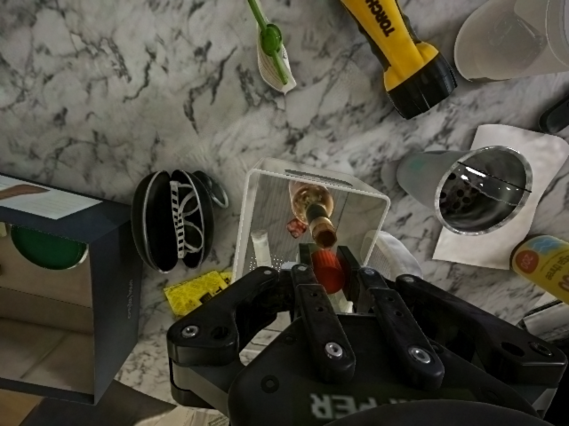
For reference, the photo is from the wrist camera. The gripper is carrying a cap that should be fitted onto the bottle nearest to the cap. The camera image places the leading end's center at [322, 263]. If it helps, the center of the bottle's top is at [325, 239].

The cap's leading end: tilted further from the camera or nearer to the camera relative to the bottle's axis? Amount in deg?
Nearer, 1 deg
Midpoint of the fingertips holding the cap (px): [321, 257]
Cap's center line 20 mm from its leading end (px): [327, 282]
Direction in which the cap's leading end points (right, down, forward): [0.00, -0.37, 0.93]
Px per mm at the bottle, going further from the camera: 1.1
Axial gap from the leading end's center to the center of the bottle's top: 29.7 mm
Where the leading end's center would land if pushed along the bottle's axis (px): [316, 243]
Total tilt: 1 deg
